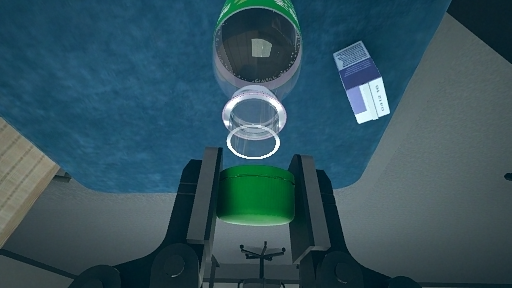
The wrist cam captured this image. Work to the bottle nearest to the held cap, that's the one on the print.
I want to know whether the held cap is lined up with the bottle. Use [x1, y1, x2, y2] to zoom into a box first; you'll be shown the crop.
[180, 80, 340, 240]
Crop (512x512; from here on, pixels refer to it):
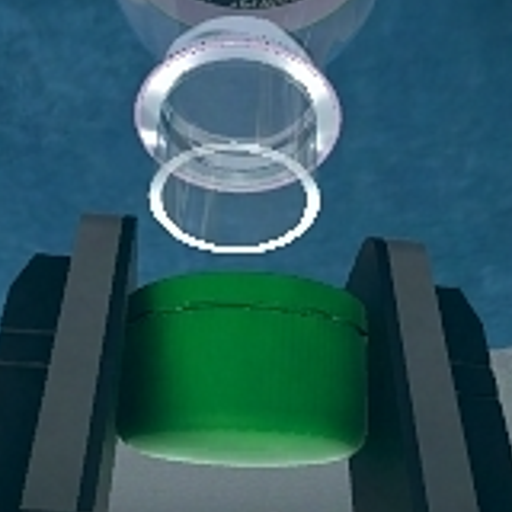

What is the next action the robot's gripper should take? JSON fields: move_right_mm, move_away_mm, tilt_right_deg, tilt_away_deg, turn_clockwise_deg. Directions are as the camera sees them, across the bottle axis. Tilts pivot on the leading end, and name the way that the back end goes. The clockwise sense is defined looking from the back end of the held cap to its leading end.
{"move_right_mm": -2.0, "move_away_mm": 1.6, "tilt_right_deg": 0, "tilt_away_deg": -15, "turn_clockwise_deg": 0}
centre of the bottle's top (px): x=234, y=202
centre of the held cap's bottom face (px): x=244, y=312
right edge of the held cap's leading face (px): x=363, y=317
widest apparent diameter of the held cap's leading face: 240 px
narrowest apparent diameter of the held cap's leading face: 73 px
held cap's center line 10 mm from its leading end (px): x=242, y=391
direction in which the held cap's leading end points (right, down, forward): [0.03, -0.90, 0.43]
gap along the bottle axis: 19.9 mm
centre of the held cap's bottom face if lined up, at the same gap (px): x=228, y=318
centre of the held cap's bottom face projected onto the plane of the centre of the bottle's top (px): x=248, y=195
